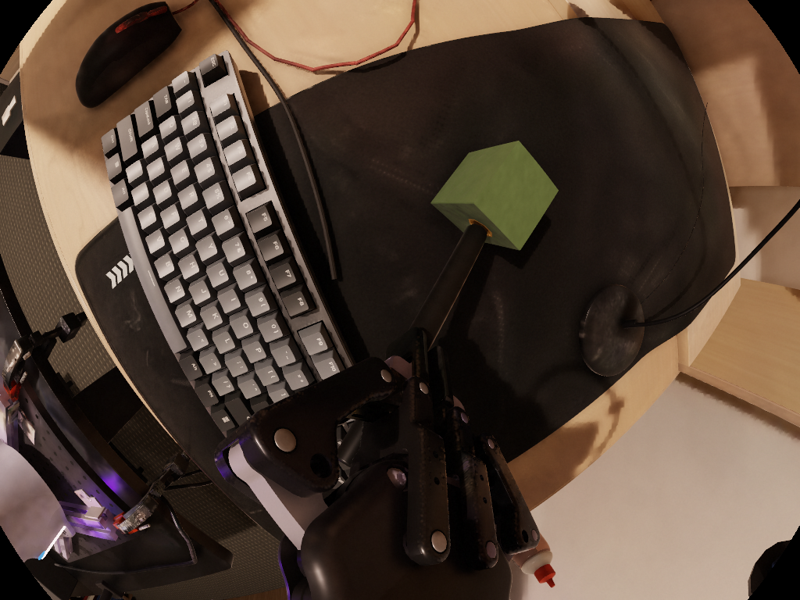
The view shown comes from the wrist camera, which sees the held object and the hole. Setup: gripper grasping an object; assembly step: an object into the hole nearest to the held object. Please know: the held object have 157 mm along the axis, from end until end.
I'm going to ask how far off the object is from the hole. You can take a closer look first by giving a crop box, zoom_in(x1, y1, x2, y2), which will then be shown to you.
zoom_in(420, 180, 520, 280)
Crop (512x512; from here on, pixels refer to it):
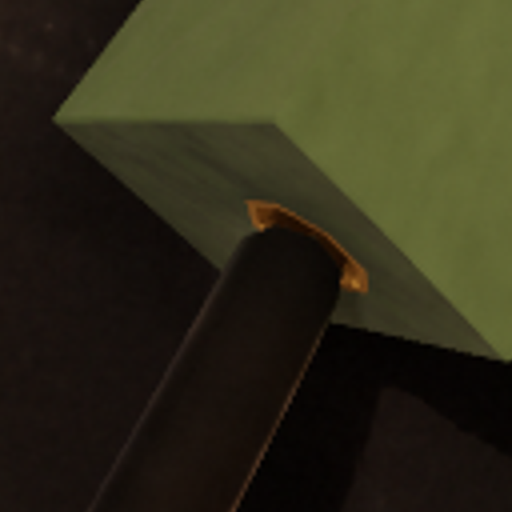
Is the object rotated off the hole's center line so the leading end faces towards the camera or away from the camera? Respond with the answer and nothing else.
away
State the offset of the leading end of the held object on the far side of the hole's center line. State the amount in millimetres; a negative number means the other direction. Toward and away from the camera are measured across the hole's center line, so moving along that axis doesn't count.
-3.1
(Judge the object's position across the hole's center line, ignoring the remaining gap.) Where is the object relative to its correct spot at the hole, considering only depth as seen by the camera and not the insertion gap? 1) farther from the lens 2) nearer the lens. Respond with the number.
2
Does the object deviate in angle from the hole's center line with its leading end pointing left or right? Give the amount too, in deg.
6 degrees left
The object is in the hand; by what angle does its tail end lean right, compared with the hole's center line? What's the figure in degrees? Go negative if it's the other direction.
6
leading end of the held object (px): (294, 262)
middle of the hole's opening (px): (308, 247)
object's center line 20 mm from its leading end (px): (236, 373)
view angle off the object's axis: 49 degrees
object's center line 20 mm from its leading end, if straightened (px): (205, 387)
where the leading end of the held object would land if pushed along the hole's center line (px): (310, 240)
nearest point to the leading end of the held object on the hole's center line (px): (292, 269)
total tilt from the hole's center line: 26 degrees
